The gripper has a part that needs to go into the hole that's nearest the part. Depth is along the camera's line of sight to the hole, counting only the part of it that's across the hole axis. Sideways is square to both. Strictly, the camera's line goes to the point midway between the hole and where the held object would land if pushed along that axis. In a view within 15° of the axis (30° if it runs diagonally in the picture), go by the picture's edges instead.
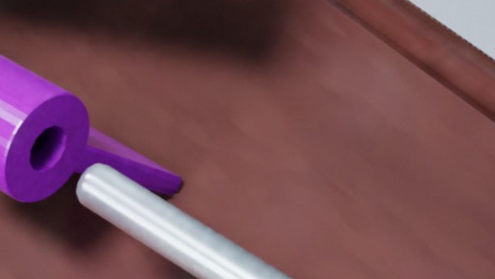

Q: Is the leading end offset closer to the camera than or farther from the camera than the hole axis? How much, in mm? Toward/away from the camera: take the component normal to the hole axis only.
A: Closer, 1 mm
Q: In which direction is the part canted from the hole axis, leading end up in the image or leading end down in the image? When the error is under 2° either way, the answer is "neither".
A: neither
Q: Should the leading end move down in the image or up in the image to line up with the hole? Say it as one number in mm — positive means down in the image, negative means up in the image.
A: -1
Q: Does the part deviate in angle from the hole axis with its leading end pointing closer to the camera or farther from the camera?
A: Closer
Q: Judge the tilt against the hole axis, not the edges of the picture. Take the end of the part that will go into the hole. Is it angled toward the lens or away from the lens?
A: Toward the lens
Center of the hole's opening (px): [48, 148]
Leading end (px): [85, 179]
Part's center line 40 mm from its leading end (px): [236, 273]
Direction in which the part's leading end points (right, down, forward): [-0.74, -0.42, 0.52]
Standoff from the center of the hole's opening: 14 mm
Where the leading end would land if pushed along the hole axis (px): [42, 153]
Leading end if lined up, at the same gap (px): [92, 174]
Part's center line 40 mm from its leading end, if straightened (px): [230, 264]
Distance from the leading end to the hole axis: 2 mm
